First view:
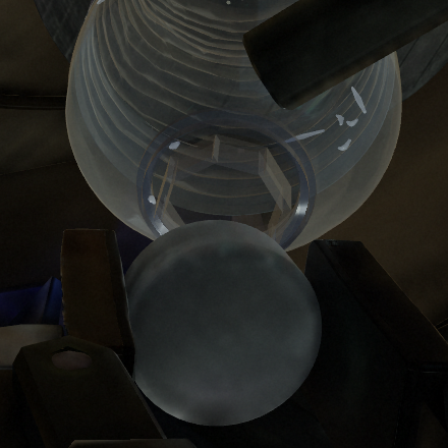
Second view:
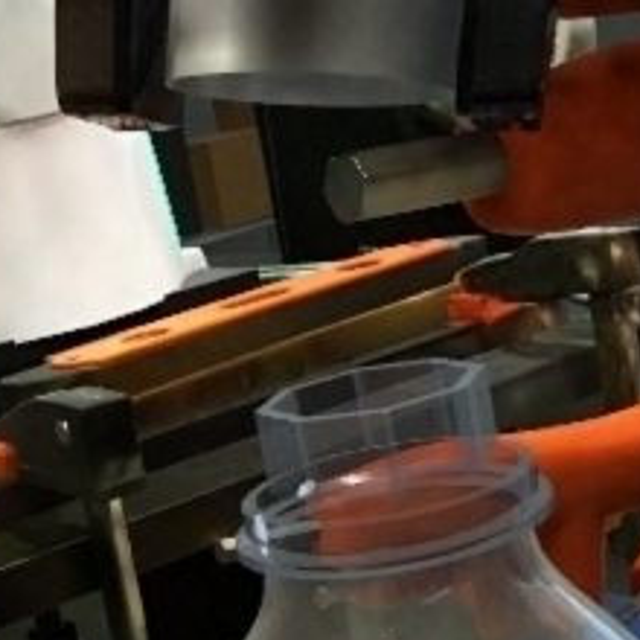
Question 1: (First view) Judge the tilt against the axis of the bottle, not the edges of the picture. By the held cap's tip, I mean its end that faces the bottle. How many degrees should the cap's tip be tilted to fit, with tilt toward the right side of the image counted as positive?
12.3°

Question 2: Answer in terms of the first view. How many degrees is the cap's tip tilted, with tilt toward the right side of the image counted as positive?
-12.3°

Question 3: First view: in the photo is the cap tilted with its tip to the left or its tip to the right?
left

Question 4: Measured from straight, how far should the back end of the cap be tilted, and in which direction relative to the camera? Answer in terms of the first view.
10.1°, away from the camera

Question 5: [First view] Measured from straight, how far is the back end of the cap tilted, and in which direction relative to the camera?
10.1°, toward the camera
